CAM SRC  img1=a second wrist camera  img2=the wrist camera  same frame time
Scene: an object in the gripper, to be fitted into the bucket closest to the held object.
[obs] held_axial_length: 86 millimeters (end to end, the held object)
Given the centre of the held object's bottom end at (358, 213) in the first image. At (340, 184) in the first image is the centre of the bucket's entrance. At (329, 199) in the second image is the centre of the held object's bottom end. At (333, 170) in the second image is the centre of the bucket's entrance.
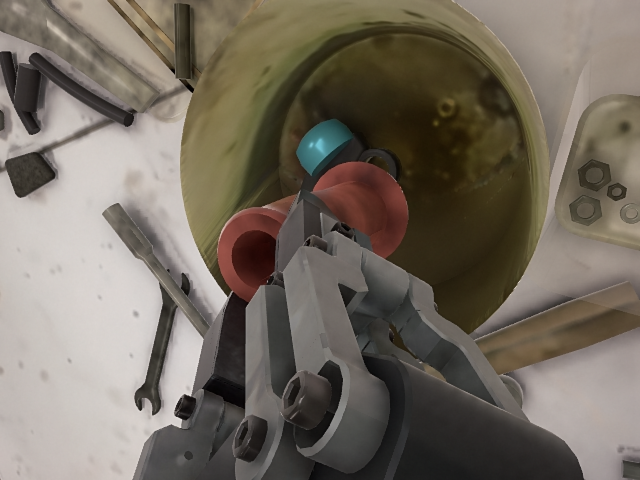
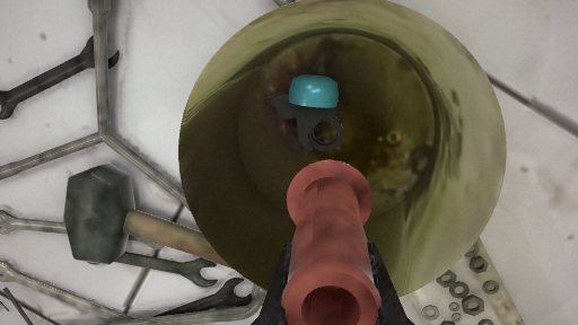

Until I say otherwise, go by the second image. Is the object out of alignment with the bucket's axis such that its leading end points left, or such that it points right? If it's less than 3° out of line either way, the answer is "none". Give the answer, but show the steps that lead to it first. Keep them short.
Leading end at (329, 199)
50 mm back along its center line: (329, 248)
If it were straight, that would be at (328, 249)
The difference has a component of 1.1 px right
At about 2.66 px/mm, that's 1.1 / 2.66 = 0.4 mm
Its tail end leans asin(0.4 / 50) = 0° that way
Answer: none
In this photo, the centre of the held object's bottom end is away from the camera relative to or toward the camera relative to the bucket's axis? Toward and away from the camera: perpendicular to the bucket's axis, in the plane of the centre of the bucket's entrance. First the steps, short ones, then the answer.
The second image: leading end at (329, 199), bucket at (333, 170)
The first image: leading end at (358, 213), bucket at (340, 184)
Let g be the gap along the axis, d the offset away from the second image's camera, and s the offset to the right in the second image
s ≈ -2.6 mm
In the second image it looks 14.8 mm out along the axis: 0.3 g + 0.95 d + 0.02 s = 14.8
In the first image it looks -3.7 mm out along the axis: 0.37 g - 0.48 d - 0.79 s = -3.7
Solving: g = 3.4 mm, d = 14.6 mm
Answer: away
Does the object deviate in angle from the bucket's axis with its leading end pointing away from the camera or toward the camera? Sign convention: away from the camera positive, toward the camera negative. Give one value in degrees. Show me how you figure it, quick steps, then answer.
If it were straight, the object would be seen about 22° from end-on
It's seen about 22° from end-on
Its tail end leans 22 - 22 = 0°
Answer: 0
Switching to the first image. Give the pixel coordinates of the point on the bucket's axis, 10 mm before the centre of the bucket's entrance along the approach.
(331, 187)
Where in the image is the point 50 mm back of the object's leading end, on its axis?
(310, 235)
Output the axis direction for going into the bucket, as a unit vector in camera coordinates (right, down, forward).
[0.39, -0.21, 0.90]
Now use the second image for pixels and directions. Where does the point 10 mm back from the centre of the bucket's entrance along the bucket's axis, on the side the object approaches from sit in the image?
(334, 176)
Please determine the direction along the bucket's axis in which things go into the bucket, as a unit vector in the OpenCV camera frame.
[0.11, -0.28, 0.95]
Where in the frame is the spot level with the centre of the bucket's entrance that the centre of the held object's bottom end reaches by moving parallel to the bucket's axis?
(329, 196)
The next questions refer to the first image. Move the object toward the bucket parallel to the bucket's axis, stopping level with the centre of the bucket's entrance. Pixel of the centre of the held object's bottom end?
(361, 211)
